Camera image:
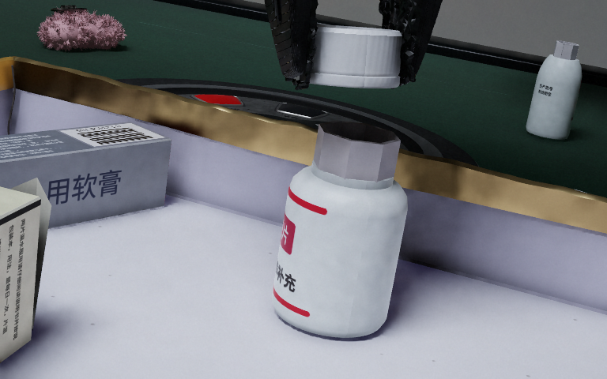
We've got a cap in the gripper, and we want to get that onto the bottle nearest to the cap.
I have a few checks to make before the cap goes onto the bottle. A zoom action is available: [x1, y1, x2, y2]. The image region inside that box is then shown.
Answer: [210, 0, 440, 230]
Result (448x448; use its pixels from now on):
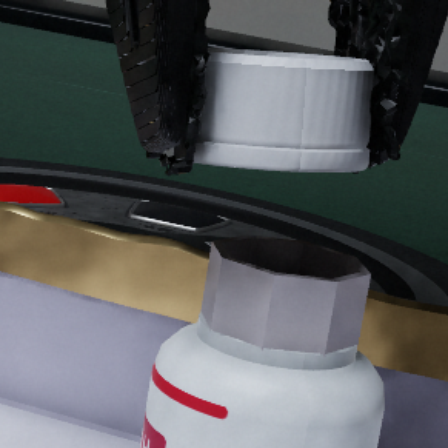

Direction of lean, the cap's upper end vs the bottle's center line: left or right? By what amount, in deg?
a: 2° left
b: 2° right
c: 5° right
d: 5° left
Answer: d

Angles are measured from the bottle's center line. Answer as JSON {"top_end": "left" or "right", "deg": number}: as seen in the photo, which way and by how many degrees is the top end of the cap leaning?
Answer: {"top_end": "left", "deg": 5}

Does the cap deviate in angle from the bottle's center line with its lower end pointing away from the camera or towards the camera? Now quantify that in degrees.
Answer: 6° towards

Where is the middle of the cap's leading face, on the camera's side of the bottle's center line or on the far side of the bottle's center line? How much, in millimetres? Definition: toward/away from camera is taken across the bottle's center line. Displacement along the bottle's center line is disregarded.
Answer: 7.1 mm to the camera's side

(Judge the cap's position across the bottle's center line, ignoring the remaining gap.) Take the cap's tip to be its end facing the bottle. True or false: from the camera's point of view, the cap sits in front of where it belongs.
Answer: True

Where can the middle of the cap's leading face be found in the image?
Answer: (264, 161)

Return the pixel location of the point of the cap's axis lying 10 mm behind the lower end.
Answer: (269, 91)

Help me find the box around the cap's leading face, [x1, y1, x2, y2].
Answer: [161, 150, 368, 172]

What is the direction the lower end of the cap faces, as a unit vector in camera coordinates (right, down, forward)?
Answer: [-0.06, 0.98, 0.19]

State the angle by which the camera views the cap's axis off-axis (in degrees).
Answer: 85

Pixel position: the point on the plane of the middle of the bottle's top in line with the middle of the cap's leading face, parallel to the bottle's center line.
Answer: (247, 261)

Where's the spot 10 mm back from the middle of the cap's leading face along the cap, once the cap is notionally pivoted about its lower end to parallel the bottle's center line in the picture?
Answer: (276, 92)
